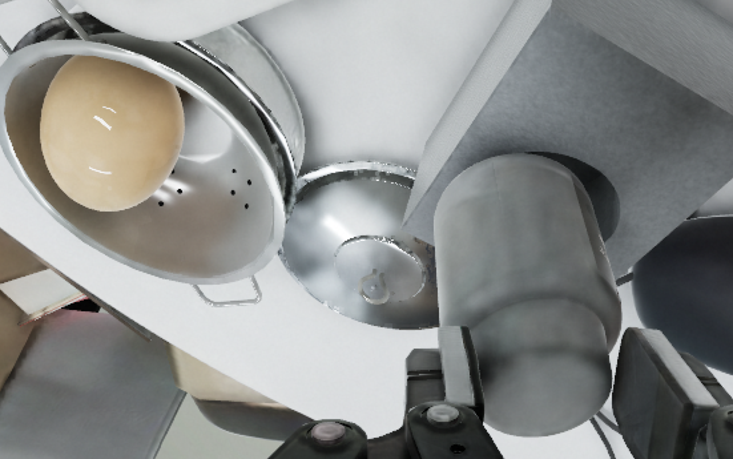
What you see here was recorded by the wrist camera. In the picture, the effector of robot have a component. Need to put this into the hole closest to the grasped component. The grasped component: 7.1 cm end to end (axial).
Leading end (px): (510, 217)
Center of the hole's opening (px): (539, 212)
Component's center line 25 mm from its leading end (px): (520, 268)
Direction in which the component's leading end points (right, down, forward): [0.00, -0.69, 0.73]
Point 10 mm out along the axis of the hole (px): (535, 236)
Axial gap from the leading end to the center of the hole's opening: 5.8 mm
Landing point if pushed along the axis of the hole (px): (512, 203)
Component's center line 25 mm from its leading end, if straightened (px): (499, 281)
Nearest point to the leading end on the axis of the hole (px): (537, 226)
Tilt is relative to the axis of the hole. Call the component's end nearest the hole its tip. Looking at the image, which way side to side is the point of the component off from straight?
Left
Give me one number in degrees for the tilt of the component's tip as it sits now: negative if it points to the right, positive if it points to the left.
+11°
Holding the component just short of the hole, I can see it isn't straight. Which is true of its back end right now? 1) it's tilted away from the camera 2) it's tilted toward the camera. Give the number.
2
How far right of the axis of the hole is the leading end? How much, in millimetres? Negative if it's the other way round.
-7.9
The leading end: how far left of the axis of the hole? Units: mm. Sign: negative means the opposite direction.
7.9
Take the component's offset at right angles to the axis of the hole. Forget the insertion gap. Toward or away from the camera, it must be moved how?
Away from the camera
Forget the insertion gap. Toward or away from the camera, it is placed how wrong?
Too much toward the camera
